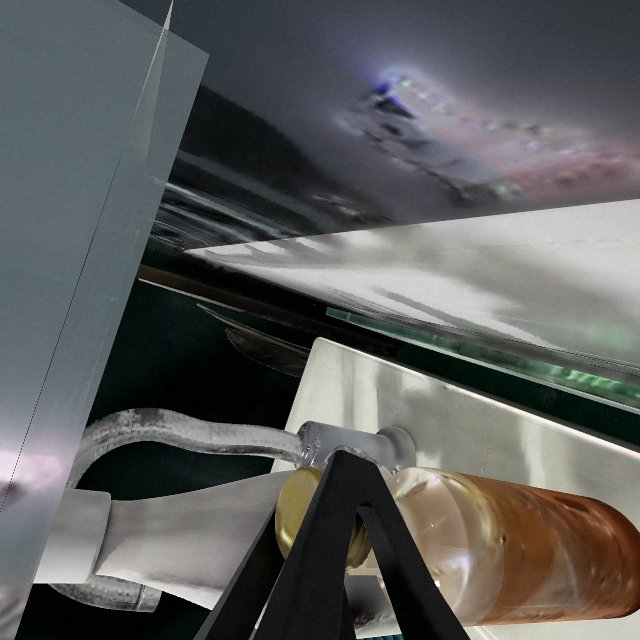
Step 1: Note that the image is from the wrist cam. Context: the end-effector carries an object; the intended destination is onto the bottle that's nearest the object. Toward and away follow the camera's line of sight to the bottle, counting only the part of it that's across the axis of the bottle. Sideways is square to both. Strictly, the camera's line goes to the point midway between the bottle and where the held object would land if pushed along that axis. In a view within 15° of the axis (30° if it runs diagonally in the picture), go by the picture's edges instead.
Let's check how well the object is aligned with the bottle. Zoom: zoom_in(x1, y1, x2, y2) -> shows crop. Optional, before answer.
zoom_in(240, 410, 440, 610)
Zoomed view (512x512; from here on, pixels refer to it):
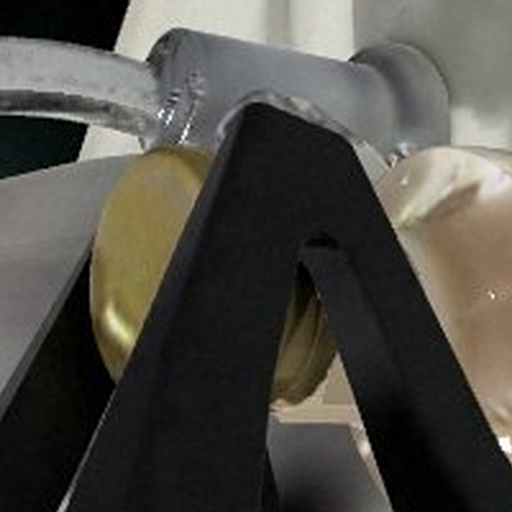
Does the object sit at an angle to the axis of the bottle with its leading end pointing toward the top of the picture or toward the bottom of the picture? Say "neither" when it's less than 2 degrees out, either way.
neither
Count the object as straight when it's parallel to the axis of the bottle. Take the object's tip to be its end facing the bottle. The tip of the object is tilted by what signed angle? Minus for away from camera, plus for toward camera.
-4°
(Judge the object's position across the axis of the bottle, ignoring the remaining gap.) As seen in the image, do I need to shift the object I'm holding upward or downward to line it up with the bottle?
downward
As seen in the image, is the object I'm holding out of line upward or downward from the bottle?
upward
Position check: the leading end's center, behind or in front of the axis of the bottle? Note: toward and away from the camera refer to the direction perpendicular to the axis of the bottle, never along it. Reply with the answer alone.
In front
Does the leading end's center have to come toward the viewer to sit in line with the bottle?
No
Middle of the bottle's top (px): (285, 320)
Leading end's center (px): (272, 279)
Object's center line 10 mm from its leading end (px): (202, 274)
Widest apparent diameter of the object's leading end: 252 px
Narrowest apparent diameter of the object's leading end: 144 px
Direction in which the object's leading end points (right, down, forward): [0.81, 0.31, 0.50]
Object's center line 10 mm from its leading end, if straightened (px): (199, 273)
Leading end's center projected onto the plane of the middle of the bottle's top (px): (311, 283)
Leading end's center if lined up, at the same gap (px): (247, 317)
